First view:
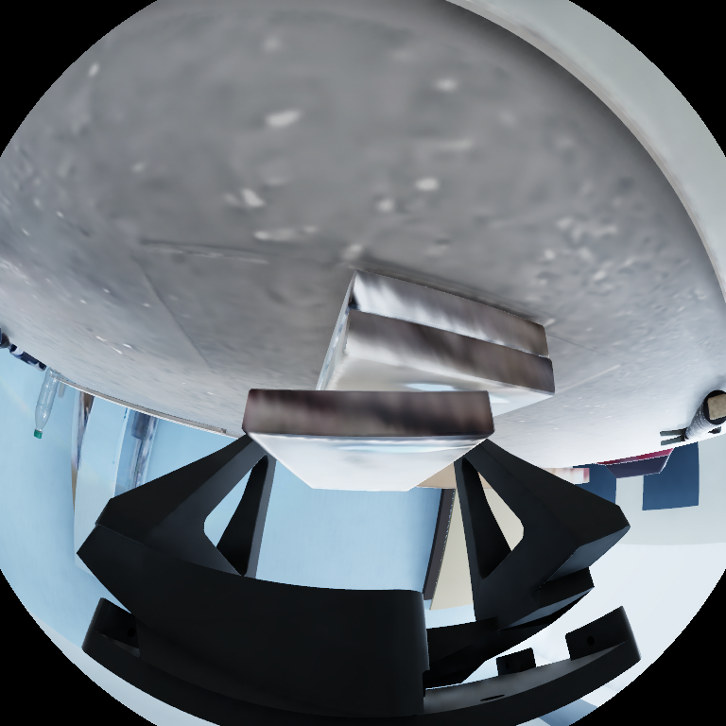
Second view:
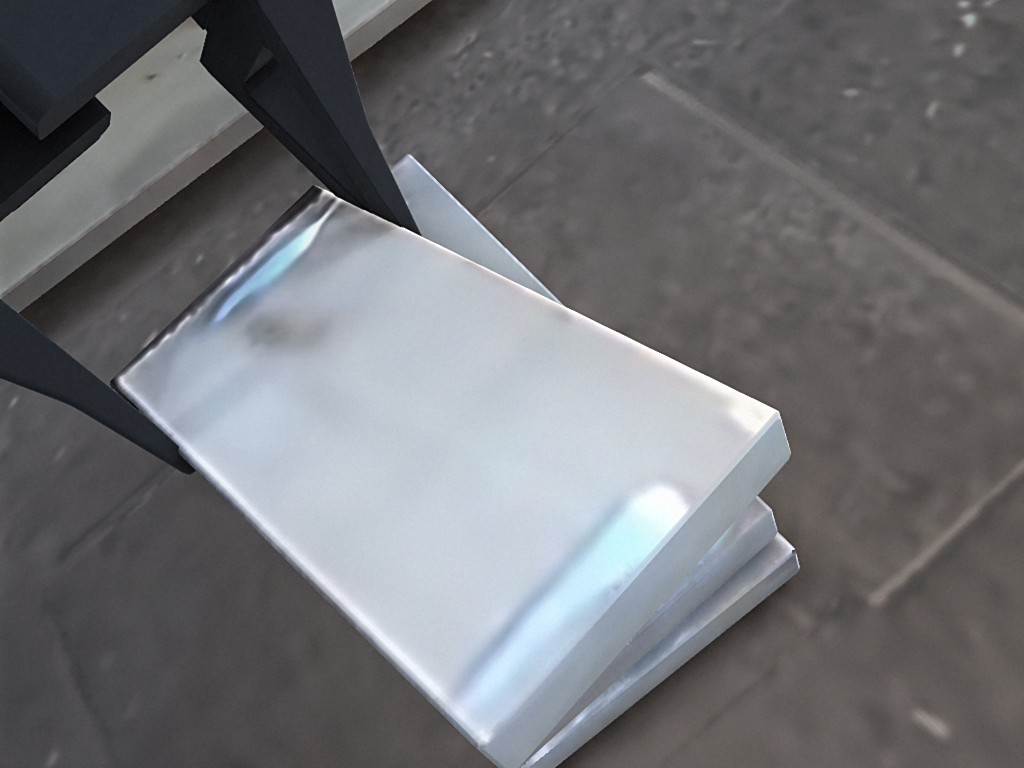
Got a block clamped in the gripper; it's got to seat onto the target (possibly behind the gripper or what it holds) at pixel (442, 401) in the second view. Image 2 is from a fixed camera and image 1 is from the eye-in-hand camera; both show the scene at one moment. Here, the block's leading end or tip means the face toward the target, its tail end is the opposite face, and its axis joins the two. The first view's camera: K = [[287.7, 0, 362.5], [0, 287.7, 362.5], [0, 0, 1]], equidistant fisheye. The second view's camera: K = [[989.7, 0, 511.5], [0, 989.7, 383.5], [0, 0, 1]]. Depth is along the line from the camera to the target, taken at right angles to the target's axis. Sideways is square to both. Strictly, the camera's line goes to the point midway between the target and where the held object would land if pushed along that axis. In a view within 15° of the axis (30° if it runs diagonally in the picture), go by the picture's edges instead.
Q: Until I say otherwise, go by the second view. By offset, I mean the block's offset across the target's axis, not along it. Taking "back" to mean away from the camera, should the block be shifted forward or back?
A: back

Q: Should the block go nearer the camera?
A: No

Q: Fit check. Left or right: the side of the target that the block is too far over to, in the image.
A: Left

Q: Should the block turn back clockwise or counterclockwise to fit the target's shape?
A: clockwise

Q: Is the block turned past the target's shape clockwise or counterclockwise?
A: counterclockwise

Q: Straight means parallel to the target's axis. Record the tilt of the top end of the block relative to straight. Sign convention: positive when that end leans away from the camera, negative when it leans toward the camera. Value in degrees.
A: 10°
